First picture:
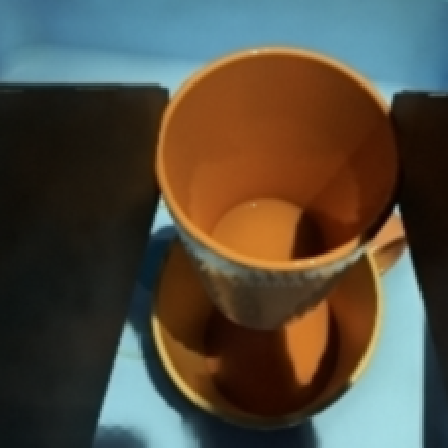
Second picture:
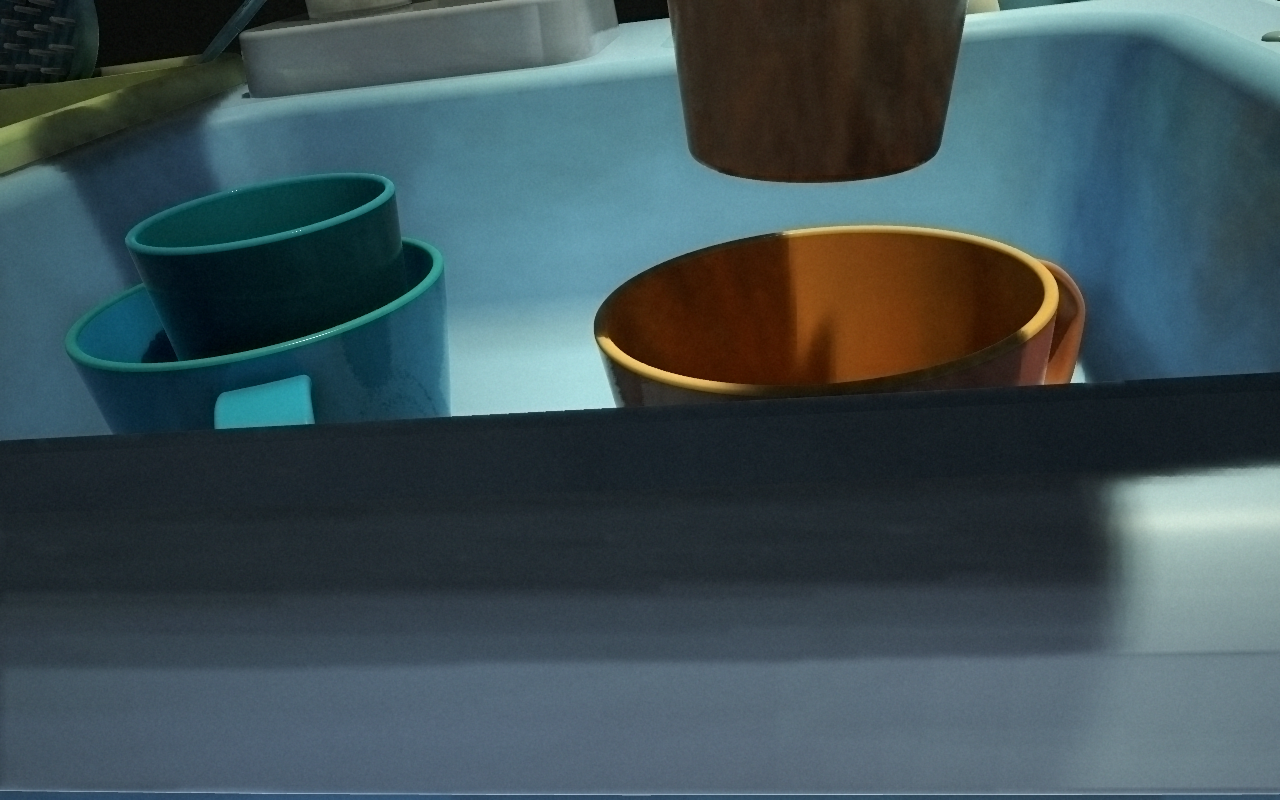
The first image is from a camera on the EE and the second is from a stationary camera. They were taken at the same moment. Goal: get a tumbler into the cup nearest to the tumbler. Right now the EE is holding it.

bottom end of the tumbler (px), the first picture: [266, 260]
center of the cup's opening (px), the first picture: [266, 290]
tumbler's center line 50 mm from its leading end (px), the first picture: [280, 150]
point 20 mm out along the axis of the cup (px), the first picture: [263, 259]
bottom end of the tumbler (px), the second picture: [812, 151]
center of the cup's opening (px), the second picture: [816, 293]
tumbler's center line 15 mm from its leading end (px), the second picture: [815, 23]
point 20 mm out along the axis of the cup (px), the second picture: [806, 138]
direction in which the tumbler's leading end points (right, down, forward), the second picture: [0.05, 0.89, 0.45]
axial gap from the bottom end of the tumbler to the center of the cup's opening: 18.2 mm
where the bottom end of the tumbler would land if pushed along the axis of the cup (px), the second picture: [821, 291]
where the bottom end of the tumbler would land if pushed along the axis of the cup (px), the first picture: [269, 288]
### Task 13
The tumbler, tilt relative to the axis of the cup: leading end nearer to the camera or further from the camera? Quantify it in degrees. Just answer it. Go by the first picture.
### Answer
further, 2.1°
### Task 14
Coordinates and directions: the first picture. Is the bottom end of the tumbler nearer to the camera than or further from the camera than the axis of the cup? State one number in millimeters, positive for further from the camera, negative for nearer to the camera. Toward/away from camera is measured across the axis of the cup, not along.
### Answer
0.4
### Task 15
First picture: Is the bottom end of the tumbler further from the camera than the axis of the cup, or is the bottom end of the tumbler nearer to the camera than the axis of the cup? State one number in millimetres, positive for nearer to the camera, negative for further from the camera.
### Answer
-0.4
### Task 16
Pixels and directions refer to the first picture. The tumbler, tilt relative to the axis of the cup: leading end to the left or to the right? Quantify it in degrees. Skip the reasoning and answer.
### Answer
left, 4.5°
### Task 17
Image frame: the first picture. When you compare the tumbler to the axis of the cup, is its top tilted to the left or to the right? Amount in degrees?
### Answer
right, 4.5°
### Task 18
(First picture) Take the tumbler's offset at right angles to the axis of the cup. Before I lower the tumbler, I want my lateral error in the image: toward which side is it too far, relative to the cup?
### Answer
The right.
